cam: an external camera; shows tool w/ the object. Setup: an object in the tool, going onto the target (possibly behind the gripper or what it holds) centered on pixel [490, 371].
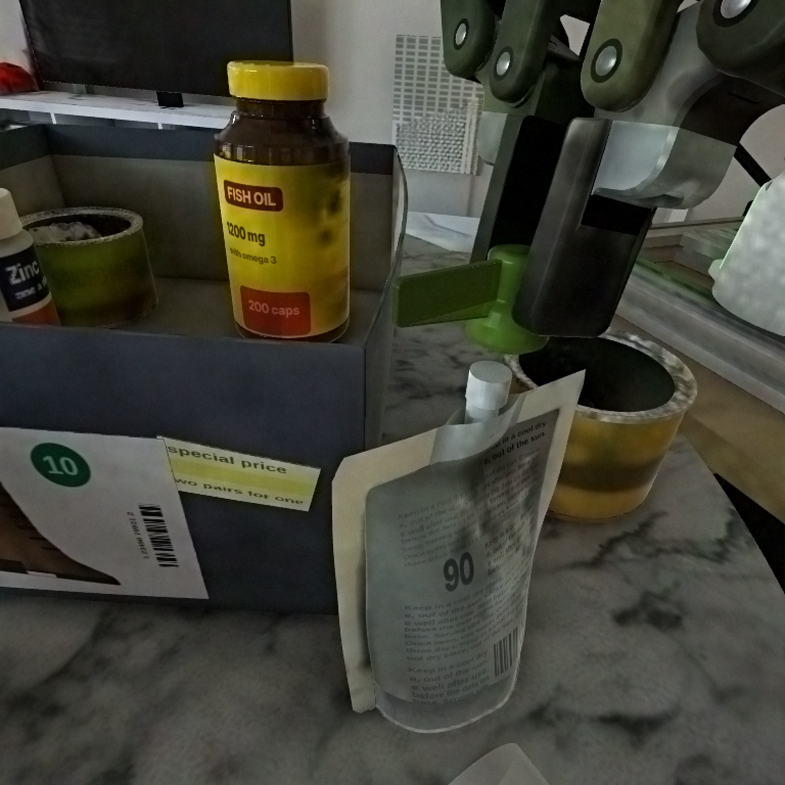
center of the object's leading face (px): (505, 342)
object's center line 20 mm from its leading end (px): (520, 252)
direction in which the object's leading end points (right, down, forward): [-0.05, 0.87, 0.49]
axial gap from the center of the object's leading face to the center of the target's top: 0.0074 m
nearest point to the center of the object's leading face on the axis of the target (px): (496, 342)
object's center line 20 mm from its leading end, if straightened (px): (522, 254)
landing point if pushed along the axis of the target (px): (499, 370)
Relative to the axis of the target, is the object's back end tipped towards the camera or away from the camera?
away
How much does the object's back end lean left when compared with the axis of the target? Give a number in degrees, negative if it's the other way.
1
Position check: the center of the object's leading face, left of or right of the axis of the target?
right
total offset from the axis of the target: 0.0022 m
